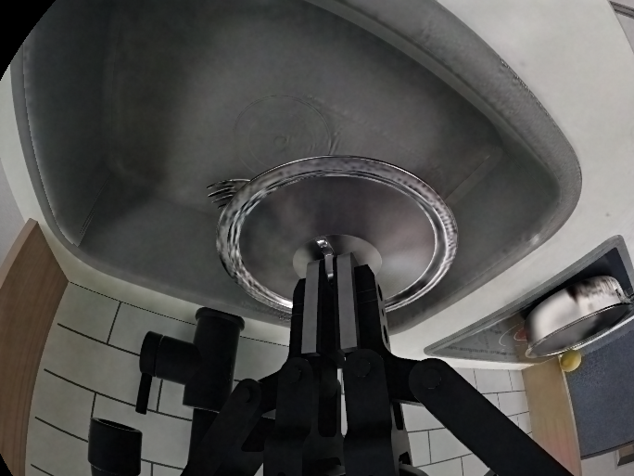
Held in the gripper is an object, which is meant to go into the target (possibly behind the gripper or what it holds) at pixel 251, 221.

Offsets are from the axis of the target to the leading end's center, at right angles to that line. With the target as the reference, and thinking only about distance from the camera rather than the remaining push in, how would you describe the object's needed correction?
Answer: Closer to the camera
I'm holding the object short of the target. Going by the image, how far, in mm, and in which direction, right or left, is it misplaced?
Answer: 35.5 mm, right
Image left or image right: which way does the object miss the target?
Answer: Image right
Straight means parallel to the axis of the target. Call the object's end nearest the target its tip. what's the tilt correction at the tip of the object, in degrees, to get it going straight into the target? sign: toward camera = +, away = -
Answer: +2°
